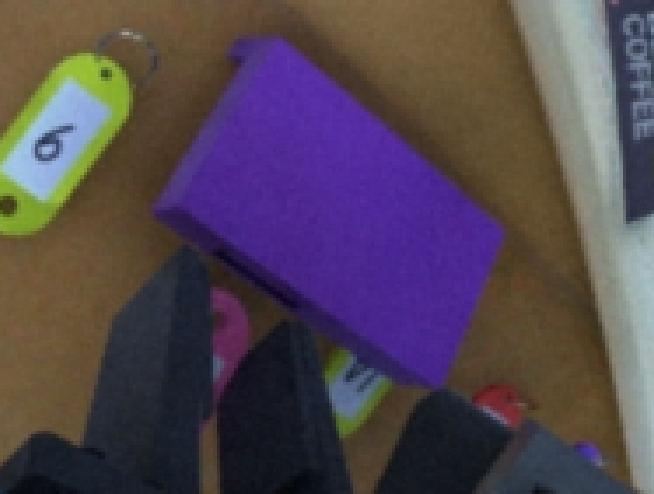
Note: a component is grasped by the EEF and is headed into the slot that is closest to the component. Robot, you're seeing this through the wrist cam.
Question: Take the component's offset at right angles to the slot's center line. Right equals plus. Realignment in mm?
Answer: 4.0 mm
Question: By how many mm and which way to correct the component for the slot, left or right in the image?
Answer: 4.0 mm right
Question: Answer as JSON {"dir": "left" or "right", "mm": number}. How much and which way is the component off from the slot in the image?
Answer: {"dir": "left", "mm": 4.0}
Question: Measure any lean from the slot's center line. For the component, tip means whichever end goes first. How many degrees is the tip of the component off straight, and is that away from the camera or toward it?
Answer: 4°, toward the camera
